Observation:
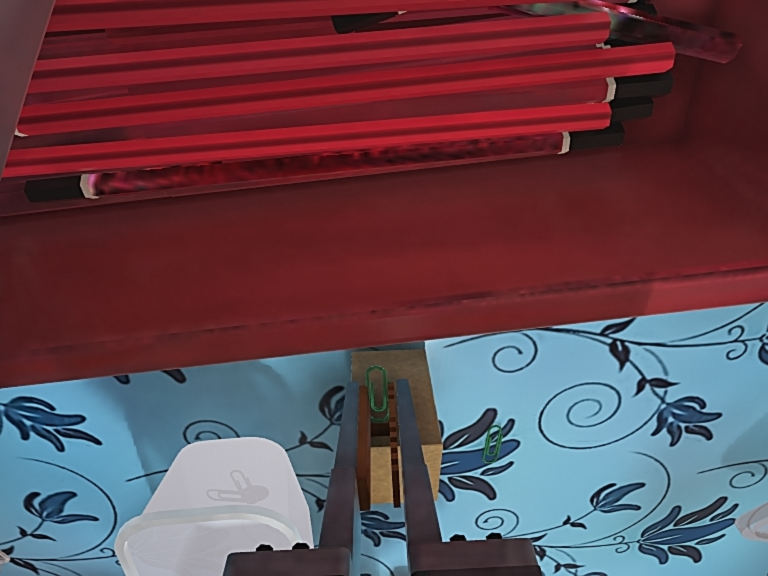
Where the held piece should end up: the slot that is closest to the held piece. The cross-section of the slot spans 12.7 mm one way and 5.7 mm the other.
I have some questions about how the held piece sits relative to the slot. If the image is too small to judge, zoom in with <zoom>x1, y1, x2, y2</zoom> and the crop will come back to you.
<zoom>310, 330, 430, 450</zoom>
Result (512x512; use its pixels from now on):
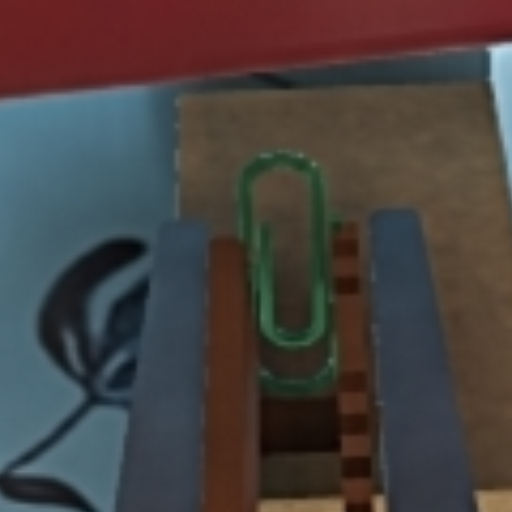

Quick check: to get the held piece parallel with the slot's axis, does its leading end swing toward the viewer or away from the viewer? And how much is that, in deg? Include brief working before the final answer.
Leading end at [294, 392]
20 mm back along its center line: [291, 235]
If it were straight, that would be at [293, 222]
The difference has a component of 12.1 px toward the viewer
At about 9.22 px/mm, that's 12.1 / 9.22 = 1.3 mm
Its rear end leans asin(1.3 / 20) = 4° that way, so its leading end points away from the viewer
Final answer: toward, 4°

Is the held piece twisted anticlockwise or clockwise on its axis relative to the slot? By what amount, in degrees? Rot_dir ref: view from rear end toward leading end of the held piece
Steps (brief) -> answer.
Across its leading end, its midline runs from [259, 392] to [330, 392]
Matched to the slot, that would run from [259, 394] to [330, 390]
So it's rolled about 3° clockwise
Final answer: clockwise, 3°

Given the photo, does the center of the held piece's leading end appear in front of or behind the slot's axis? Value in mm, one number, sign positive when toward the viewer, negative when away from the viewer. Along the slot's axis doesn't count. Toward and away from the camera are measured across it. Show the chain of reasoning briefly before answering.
Leading end at [294, 392], slot at [300, 425]
Gap along the axis ≈ 1.9 mm
Pushed straight in, it lands at [295, 407]
Its miss has a component of 17.7 px away from the viewer
Scale that way ≈ 9.44 px/mm
Offset = 17.7 / 9.44 = 1.9 mm
Final answer: -1.9
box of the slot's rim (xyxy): [223, 395, 378, 456]
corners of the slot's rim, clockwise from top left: [223, 402], [372, 395], [378, 449], [225, 456]
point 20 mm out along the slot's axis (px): [298, 257]
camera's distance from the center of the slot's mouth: 18.8 cm
